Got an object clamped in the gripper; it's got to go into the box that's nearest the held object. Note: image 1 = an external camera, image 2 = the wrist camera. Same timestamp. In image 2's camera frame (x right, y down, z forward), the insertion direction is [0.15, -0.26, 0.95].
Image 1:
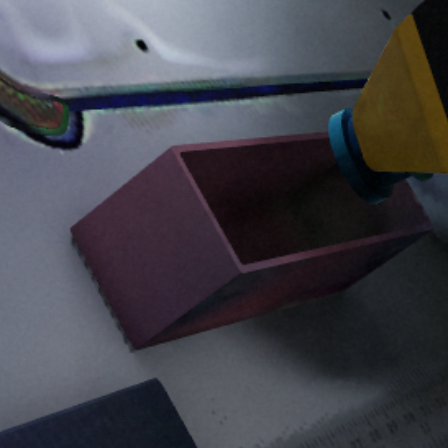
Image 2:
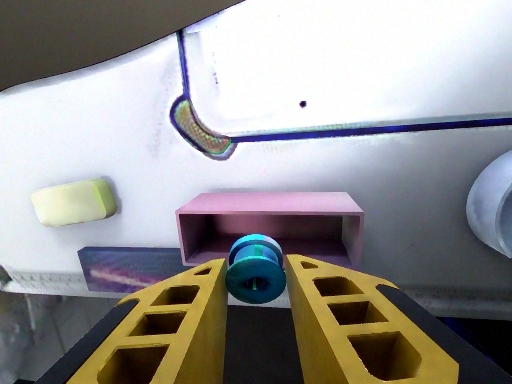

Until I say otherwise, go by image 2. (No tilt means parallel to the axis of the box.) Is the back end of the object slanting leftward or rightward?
It slants rightward.

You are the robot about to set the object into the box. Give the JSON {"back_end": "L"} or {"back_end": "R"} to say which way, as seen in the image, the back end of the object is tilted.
{"back_end": "R"}

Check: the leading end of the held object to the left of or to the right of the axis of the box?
Left

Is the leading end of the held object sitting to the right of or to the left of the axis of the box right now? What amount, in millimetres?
Left, 2.0 mm

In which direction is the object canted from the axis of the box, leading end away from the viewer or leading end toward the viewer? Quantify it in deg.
Toward, 7 deg

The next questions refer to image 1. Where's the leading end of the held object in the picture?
(355, 158)

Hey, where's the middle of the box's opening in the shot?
(316, 191)

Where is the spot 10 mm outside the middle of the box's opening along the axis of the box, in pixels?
(345, 170)

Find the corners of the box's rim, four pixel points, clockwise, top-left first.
(177, 151), (375, 132), (429, 224), (241, 266)

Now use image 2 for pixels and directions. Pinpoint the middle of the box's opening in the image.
(264, 241)

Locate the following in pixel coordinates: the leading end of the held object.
(256, 256)

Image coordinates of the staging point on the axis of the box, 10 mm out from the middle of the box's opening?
(262, 251)

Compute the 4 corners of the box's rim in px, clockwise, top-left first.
(178, 213), (360, 215), (356, 271), (185, 263)

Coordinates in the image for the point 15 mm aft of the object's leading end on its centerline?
(255, 282)

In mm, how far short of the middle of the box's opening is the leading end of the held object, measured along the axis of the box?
14.9 mm

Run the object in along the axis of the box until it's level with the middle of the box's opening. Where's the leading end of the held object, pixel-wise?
(260, 240)

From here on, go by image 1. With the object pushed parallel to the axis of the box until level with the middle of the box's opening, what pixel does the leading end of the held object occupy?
(311, 191)
